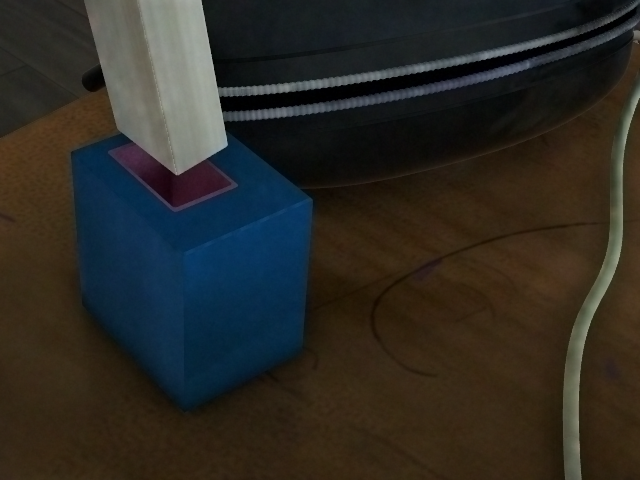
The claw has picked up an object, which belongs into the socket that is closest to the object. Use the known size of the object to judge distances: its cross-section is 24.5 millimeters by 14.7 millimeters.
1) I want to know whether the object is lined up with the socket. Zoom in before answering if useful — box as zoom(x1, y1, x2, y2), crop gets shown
zoom(0, 0, 360, 360)
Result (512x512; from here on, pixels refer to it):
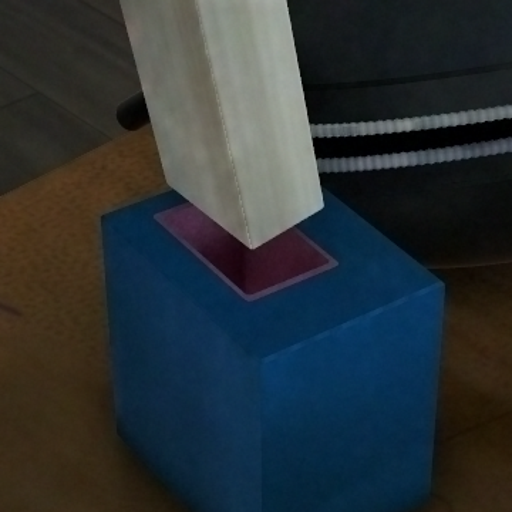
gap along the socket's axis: 8.6 mm
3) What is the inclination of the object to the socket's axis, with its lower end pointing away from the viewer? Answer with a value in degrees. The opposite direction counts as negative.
+4.3
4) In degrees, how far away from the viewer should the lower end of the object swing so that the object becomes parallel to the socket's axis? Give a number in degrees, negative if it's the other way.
-4.3
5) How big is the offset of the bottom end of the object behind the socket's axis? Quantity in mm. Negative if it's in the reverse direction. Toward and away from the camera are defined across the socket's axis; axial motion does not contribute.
+0.1
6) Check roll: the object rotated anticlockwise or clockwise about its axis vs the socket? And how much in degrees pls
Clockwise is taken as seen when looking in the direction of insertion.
anticlockwise, 1.3 degrees
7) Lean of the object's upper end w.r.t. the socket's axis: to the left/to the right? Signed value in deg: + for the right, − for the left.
-9.2
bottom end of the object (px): [244, 196]
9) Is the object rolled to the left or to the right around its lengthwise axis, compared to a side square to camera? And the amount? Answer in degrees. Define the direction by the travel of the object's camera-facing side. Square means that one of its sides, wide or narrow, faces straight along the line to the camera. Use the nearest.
right, 27.7 degrees
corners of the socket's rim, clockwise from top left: [160, 218], [241, 187], [331, 262], [247, 296]
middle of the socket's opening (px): [244, 239]
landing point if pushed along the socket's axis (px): [245, 239]
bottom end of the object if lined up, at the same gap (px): [244, 196]
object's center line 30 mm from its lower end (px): [210, 41]
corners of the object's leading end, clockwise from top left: [165, 184], [238, 144], [326, 208], [252, 252]
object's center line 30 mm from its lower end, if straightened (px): [242, 31]
